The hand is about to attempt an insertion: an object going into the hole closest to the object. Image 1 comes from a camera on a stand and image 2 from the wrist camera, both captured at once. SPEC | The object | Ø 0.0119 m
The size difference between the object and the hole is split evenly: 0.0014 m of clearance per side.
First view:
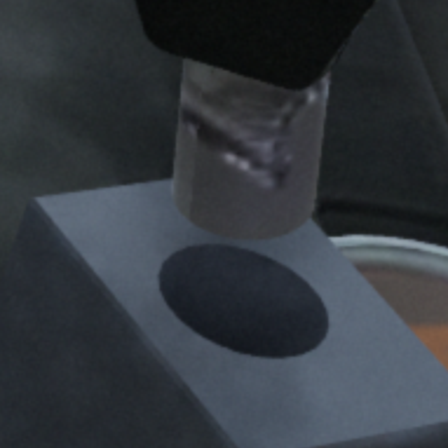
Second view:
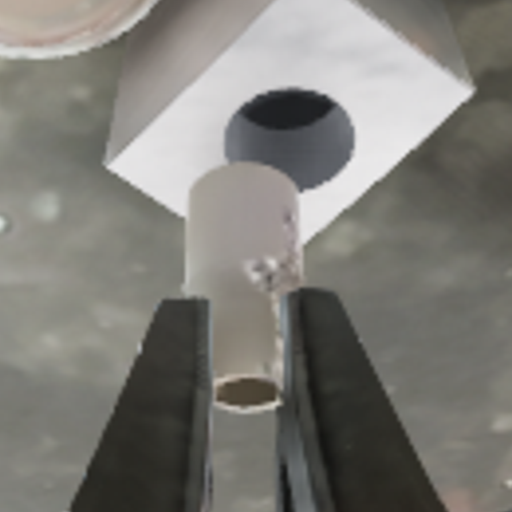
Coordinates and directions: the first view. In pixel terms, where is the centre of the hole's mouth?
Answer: [243, 300]
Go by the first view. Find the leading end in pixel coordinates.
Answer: [242, 204]
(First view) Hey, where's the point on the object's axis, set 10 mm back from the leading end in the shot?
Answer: [253, 101]
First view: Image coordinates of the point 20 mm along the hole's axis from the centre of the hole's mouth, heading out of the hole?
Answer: [317, 108]
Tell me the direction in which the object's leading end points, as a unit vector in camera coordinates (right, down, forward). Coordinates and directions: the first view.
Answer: [-0.05, 0.88, 0.47]
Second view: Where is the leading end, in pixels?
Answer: [242, 195]
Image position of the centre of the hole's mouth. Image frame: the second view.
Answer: [289, 142]
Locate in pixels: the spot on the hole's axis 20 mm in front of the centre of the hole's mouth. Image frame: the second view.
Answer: [298, 261]
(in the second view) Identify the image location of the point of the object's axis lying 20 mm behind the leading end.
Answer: [245, 350]
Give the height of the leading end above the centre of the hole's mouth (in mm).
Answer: 5.4 mm
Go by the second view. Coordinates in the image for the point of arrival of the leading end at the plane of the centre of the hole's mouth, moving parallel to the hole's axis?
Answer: [242, 166]
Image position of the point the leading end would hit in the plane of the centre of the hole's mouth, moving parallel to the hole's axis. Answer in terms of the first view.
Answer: [223, 253]
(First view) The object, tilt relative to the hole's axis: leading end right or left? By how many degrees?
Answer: right, 12 degrees
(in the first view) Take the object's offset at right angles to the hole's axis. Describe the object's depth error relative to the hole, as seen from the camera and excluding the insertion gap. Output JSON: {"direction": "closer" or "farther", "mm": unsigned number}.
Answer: {"direction": "farther", "mm": 5.4}
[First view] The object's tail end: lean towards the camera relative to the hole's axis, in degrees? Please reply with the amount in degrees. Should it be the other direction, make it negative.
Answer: 0
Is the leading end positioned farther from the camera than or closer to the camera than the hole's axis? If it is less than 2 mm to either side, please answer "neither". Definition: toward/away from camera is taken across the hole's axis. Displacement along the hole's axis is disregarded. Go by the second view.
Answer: farther
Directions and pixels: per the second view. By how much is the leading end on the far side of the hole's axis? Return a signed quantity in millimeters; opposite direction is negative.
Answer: 3.0
